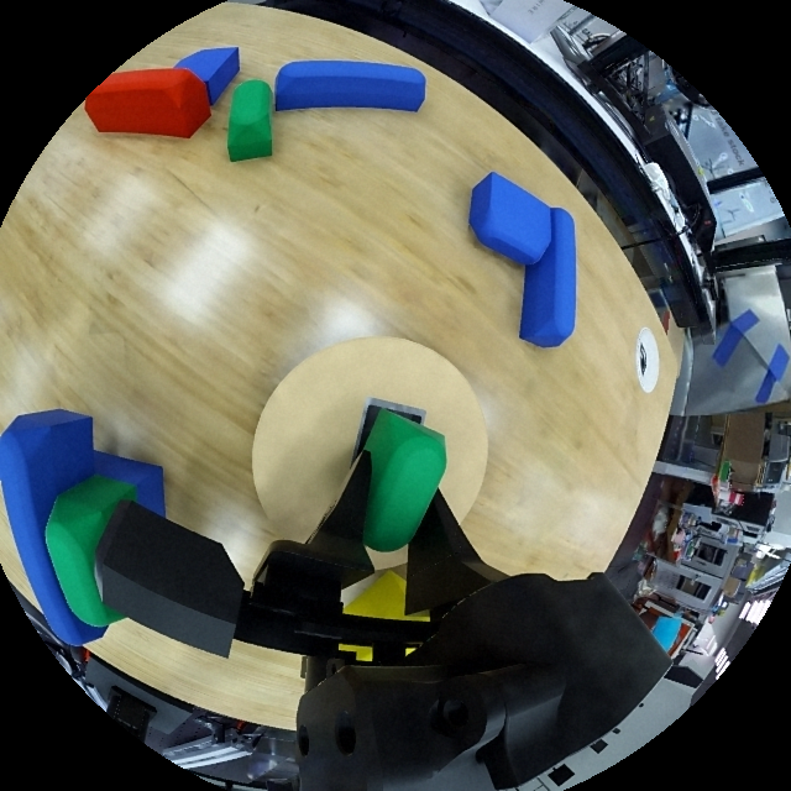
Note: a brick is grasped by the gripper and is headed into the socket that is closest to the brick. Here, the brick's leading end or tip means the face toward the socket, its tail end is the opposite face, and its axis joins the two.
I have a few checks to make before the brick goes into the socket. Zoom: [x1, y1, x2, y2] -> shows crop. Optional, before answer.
[240, 340, 450, 550]
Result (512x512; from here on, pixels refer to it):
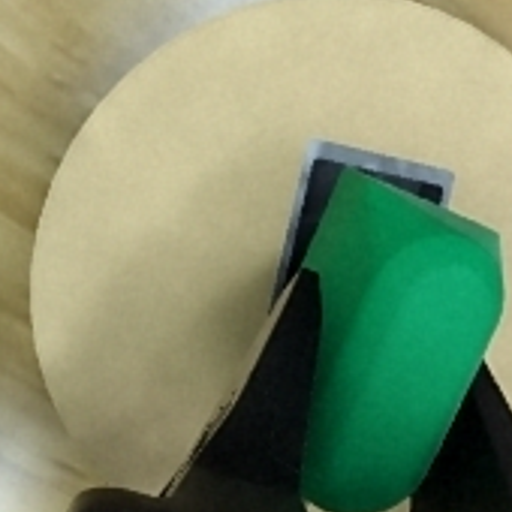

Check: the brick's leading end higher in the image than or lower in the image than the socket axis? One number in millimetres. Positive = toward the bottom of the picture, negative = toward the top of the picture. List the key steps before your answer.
Leading end at (350, 322), socket at (349, 306)
Gap along the axis ≈ 8.3 mm
Pushed straight in, it lands at (340, 311)
Its miss has a component of 4.1 px toward the bottom of the picture
Scale that way ≈ 4.01 px/mm
Offset = 4.1 / 4.01 = 1.0 mm
=> 1.0

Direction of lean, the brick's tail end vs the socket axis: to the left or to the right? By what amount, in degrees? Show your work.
Leading end at (350, 322)
30 mm back along its center line: (391, 373)
If it were straight, that would be at (395, 368)
The difference has a component of 4.2 px to the left
At about 5.06 px/mm, that's 4.2 / 5.06 = 0.8 mm
Its tail end leans asin(0.8 / 30) = 2° that way, so its leading end points to the right
=> left, 2°

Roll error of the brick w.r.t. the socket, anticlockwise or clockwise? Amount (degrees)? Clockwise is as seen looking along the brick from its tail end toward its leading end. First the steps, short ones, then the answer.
Across its leading end, its midline runs from (296, 441) to (407, 192)
Matched to the socket, that would run from (318, 445) to (385, 185)
So it's rolled about 10° clockwise
=> clockwise, 10°

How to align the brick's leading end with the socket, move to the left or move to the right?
right

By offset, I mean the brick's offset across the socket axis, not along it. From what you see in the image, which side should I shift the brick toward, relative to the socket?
The right
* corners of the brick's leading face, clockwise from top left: (344, 165), (466, 217), (356, 457), (233, 422)
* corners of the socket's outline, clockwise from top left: (313, 156), (444, 186), (381, 436), (253, 423)
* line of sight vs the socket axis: 23°
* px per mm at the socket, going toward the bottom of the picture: 4.0
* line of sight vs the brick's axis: 25°
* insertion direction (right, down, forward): [-0.32, -0.06, 0.95]
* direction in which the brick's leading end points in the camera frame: [-0.29, -0.09, 0.95]
